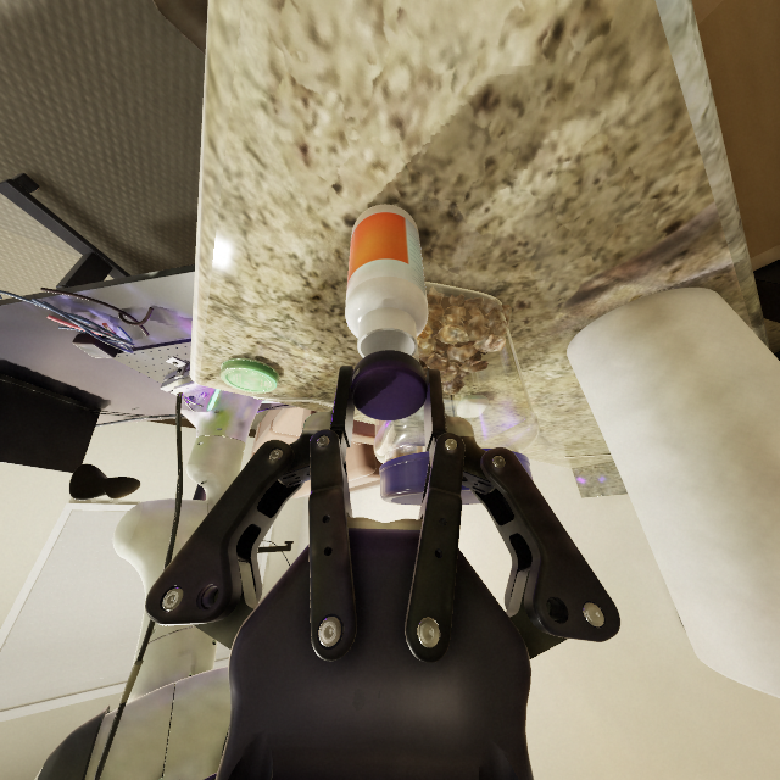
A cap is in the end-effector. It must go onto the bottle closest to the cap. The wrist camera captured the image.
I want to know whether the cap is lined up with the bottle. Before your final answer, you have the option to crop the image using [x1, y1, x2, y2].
[310, 280, 440, 410]
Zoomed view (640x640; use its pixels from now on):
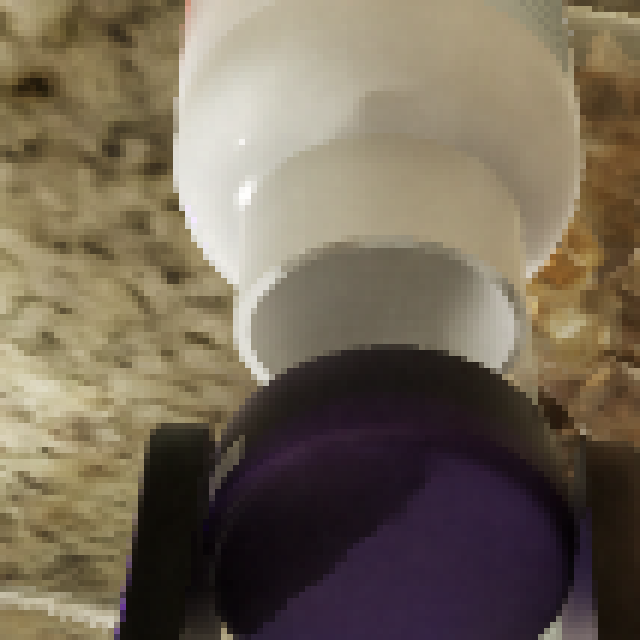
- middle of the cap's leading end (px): [387, 488]
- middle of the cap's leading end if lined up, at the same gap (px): [384, 463]
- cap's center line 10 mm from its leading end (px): [389, 550]
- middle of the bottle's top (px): [382, 338]
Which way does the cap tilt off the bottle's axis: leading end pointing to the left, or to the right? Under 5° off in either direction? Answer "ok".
ok
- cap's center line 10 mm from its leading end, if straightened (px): [388, 567]
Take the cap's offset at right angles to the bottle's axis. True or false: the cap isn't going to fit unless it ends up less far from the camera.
True
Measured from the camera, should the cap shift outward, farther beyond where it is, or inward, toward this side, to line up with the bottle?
Inward
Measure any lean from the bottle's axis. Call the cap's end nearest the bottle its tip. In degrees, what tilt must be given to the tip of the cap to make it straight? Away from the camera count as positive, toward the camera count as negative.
-17°
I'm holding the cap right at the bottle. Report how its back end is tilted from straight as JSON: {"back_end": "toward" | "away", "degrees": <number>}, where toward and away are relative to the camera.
{"back_end": "toward", "degrees": 17}
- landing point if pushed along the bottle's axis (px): [385, 364]
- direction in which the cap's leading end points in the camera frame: [-0.03, -0.70, 0.71]
